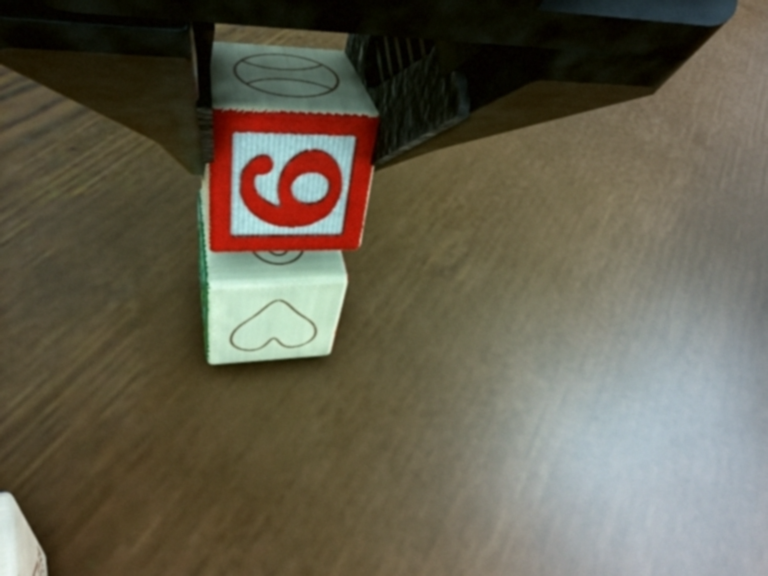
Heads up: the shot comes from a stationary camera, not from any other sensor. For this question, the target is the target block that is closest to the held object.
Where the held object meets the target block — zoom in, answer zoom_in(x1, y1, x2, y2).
zoom_in(130, 0, 500, 370)
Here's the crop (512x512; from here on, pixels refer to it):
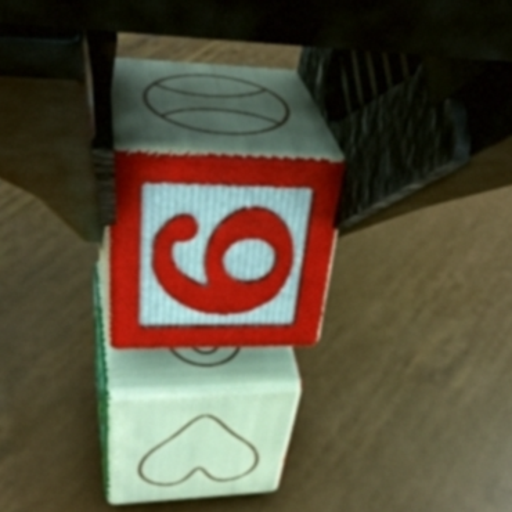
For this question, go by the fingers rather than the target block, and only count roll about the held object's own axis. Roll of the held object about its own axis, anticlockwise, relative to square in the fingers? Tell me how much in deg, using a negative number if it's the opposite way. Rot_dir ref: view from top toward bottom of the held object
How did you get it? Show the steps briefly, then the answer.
Across its bottom, its midline runs from (101, 292) to (299, 293)
Square in the fingers, that would run from (101, 293) to (299, 292)
So it's rolled about 0°
Answer: 0
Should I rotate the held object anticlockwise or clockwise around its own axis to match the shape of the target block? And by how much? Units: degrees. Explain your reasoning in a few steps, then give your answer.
Across its bottom, its midline runs from (101, 292) to (299, 293)
Matched to the target block, that would run from (101, 294) to (298, 292)
So it's rolled about 1° clockwise
Answer: 1° anticlockwise
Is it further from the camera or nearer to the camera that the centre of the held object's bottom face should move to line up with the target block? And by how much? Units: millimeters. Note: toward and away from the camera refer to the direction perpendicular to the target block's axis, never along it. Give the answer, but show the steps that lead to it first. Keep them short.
Bottom at (203, 292), target block at (196, 318)
Gap along the axis ≈ 7.4 mm
Pushed straight on, it lands at (200, 326)
Its miss has a component of 7.2 px nearer to the camera
Scale that way ≈ 4.48 px/mm
Offset = 7.2 / 4.48 = 1.6 mm
Answer: 1.6 mm further
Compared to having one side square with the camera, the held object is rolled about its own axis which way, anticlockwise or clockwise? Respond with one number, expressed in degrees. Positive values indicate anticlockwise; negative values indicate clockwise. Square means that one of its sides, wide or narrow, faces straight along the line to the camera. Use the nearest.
9
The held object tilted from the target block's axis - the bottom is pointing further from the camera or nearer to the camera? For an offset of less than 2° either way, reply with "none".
Nearer
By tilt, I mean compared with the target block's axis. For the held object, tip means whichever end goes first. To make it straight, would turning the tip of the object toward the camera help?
No
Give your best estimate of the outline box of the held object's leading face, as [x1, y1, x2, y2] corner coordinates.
[97, 240, 319, 354]
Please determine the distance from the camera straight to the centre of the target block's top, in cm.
15.0 cm
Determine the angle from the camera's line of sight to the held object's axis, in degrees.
57
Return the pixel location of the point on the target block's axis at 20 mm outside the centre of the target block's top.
(205, 221)
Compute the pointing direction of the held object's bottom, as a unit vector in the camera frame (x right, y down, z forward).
[-0.16, 0.77, 0.62]
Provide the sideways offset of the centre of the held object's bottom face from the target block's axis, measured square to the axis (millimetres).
1.8
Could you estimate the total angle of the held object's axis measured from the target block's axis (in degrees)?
10
